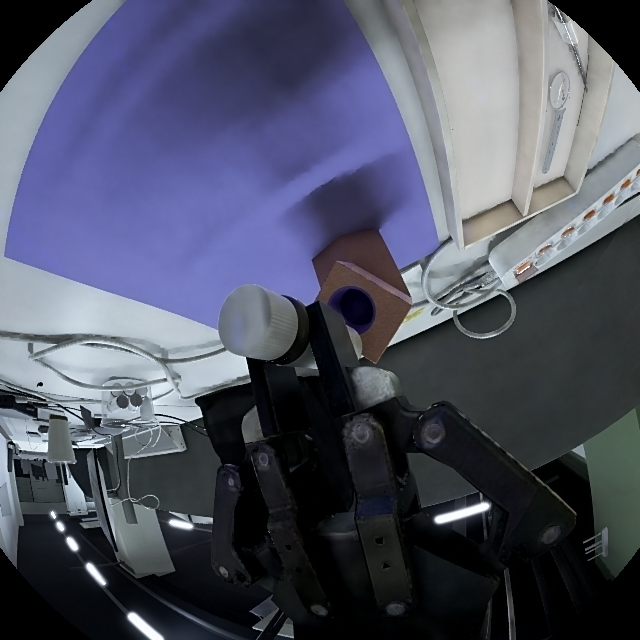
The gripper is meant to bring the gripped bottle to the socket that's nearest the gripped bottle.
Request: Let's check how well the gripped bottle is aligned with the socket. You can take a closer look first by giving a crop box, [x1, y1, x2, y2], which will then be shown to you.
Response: [150, 290, 440, 580]
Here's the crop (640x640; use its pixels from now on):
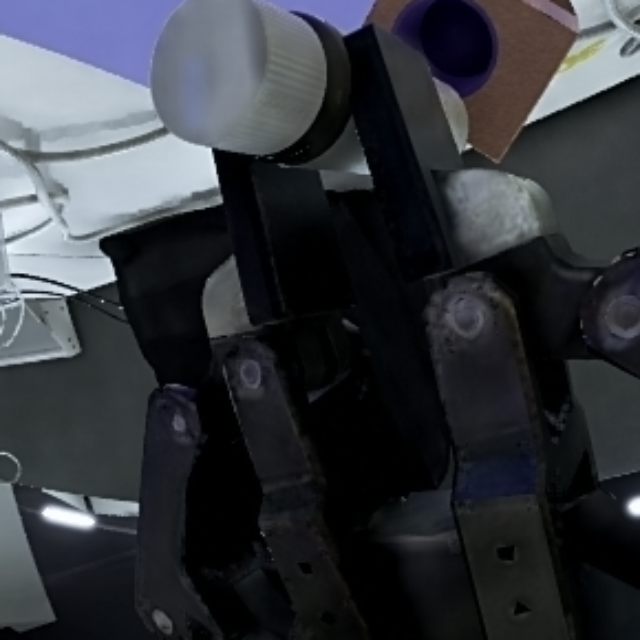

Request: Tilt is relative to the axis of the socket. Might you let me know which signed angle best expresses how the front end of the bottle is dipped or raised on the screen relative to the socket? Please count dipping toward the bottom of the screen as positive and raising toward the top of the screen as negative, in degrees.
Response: +21°

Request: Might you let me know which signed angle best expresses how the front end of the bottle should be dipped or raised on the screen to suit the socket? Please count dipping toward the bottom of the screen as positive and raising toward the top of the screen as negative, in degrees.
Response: -21°

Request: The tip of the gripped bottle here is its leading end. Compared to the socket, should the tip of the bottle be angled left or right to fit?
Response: Left.

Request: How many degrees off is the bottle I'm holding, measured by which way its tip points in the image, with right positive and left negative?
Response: 8°

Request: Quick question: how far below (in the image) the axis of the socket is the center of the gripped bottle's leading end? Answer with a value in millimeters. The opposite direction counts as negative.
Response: 16

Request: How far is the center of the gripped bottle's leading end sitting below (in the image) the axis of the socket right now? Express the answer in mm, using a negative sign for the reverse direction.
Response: 16
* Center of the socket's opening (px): (442, 46)
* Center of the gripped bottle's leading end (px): (424, 128)
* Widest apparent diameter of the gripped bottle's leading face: 97 px
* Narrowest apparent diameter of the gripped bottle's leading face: 89 px
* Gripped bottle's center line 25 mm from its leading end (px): (379, 115)
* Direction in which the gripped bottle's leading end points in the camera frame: [0.44, 0.20, 0.88]

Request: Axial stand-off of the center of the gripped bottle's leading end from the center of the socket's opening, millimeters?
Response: Can't tell exactly from nearly end-on: probably 11 to 29 mm. A look from the side would help.
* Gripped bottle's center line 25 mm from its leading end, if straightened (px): (393, 161)
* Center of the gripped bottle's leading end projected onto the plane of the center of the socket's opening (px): (445, 105)
